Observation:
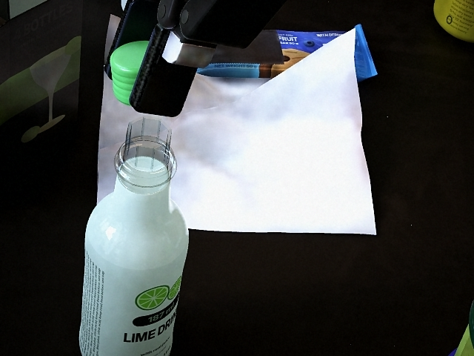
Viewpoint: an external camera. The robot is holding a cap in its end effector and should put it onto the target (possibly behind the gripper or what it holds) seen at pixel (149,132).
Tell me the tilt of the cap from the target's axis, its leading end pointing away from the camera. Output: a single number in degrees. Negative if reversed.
-11
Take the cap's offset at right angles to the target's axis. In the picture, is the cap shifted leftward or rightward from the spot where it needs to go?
It's shifted leftward.
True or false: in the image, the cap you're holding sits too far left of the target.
True
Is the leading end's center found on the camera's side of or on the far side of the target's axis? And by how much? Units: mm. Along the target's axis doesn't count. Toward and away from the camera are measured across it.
Camera's side, 3.5 mm
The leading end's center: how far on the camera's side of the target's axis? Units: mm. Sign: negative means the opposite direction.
3.5
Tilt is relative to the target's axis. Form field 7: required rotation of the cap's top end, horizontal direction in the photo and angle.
Right, 10°
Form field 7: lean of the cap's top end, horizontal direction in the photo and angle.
Left, 10°
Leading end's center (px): (144, 91)
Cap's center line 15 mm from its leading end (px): (141, 60)
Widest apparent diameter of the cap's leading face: 61 px
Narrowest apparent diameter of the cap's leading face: 32 px
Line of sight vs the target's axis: 45 degrees
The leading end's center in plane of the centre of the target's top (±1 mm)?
No
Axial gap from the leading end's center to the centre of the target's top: 26.7 mm
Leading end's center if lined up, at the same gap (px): (154, 86)
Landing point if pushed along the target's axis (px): (139, 136)
